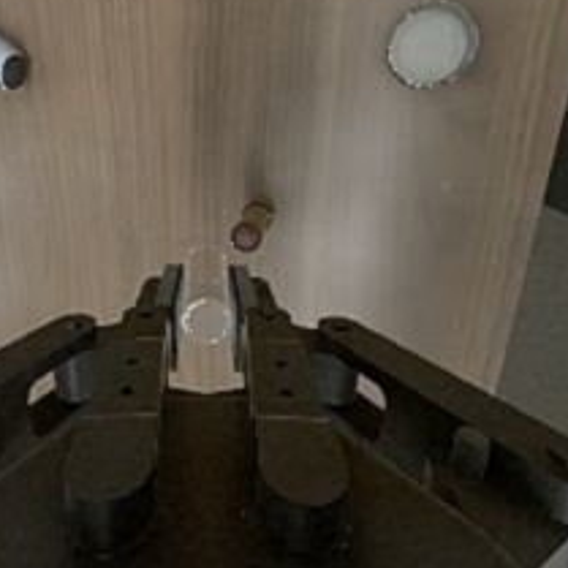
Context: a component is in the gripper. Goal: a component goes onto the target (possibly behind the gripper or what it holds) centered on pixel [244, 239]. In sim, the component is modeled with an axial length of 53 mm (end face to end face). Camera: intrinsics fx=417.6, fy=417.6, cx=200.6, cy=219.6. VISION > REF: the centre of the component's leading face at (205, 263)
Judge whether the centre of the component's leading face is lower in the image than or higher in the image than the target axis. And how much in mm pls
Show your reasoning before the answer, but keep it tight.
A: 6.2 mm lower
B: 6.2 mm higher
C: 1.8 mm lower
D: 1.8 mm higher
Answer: Leading end at (205, 263), target at (244, 239)
Gap along the axis ≈ 19.3 mm
Pushed straight on, it lands at (215, 249)
Its miss has a component of 12.1 px toward the bottom of the picture
Scale that way ≈ 1.96 px/mm
Offset = 12.1 / 1.96 = 6.2 mm
So: A

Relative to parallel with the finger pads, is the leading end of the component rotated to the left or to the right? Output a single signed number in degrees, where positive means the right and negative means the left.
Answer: -1

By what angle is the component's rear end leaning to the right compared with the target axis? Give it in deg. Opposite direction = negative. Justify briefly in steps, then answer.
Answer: Leading end at (205, 263)
50 mm back along its center line: (206, 317)
If it were straight, that would be at (168, 315)
The difference has a component of 37.1 px to the right
At about 2.89 px/mm, that's 37.1 / 2.89 = 12.8 mm
Its rear end leans asin(12.8 / 50) = 15° that way, so its leading end points to the left
So: 15
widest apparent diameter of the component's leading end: 40 px
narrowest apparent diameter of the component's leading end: 37 px
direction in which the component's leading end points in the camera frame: [0.01, -0.26, 0.96]
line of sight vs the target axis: 20 deg
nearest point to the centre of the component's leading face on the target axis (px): (237, 253)
